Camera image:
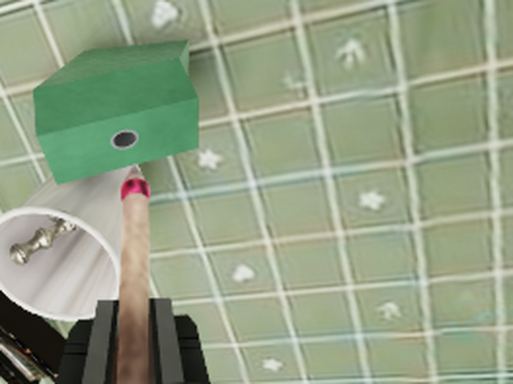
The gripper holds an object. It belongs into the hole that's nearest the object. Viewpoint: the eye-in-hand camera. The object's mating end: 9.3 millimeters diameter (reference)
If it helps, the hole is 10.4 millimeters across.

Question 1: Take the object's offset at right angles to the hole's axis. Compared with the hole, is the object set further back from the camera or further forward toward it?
Further back
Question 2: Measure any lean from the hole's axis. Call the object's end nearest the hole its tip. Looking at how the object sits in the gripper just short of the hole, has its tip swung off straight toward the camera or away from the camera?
Its tip has swung 3° away from the camera.
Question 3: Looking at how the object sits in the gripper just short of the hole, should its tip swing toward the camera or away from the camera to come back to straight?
Its tip should swing 3° toward the camera.
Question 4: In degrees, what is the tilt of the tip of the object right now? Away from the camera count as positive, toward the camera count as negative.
+3°
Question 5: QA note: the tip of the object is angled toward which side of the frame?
Right
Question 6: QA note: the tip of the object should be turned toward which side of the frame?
Left
